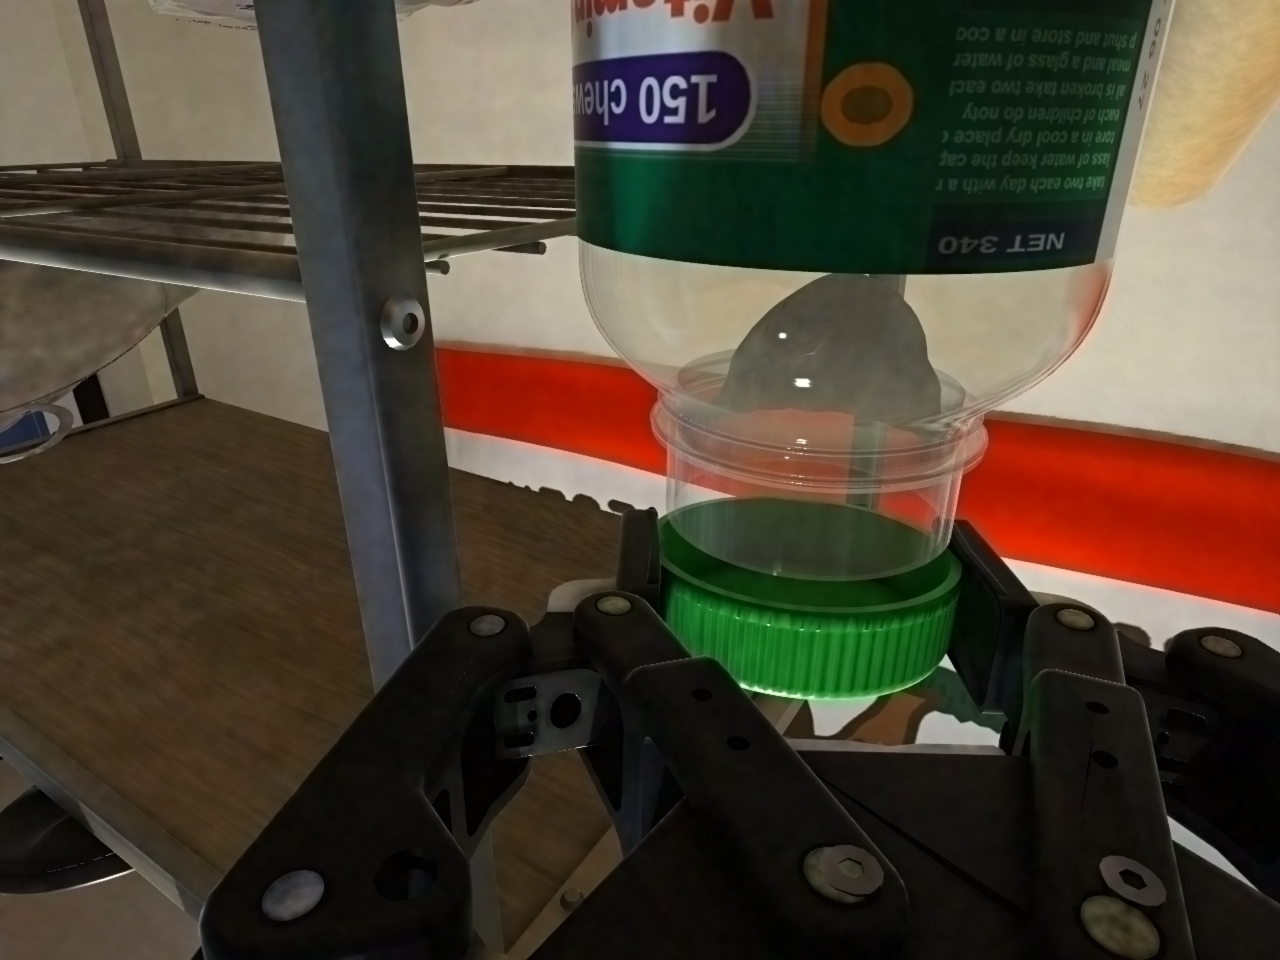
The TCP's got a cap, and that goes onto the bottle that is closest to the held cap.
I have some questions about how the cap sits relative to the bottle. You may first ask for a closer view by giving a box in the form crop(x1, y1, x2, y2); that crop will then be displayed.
crop(480, 220, 1040, 780)
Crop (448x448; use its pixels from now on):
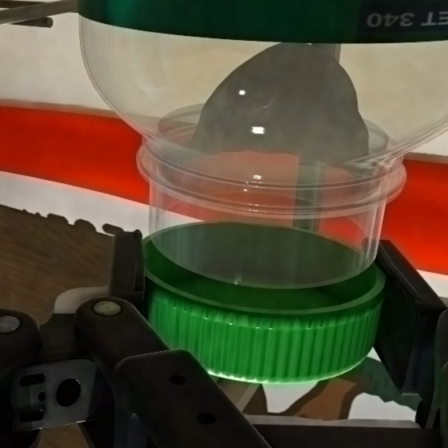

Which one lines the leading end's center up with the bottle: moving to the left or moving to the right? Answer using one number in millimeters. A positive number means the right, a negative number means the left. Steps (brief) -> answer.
Leading end at (255, 258), bottle at (259, 232)
Gap along the axis ≈ 10.0 mm
Pushed straight on, it lands at (258, 221)
Its miss has a component of 1.6 px to the left
Scale that way ≈ 4.44 px/mm
Offset = 1.6 / 4.44 = 0.4 mm
Answer: 0.4

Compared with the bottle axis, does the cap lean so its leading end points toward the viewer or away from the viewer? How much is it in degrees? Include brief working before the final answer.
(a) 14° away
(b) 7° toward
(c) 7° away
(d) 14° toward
Leading end at (255, 258)
10 mm back along its center line: (252, 296)
If it were straight, that would be at (252, 294)
The difference has a component of 2.5 px toward the viewer
At about 2.11 px/mm, that's 2.5 / 2.11 = 1.2 mm
Its tail end leans asin(1.2 / 10) = 7° that way, so its leading end points away from the viewer
Answer: c

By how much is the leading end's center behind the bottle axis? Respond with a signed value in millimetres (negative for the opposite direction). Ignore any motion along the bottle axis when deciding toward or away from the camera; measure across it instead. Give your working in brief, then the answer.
Leading end at (255, 258), bottle at (259, 232)
Gap along the axis ≈ 10.0 mm
Pushed straight on, it lands at (258, 221)
Its miss has a component of 11.4 px away from the viewer
Scale that way ≈ 1.84 px/mm
Offset = 11.4 / 1.84 = 6.2 mm
Answer: 6.2

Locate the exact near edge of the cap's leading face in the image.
(250, 312)

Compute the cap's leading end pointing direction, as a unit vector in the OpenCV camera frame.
[0.03, -0.95, -0.30]

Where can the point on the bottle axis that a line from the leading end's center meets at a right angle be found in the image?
(256, 271)
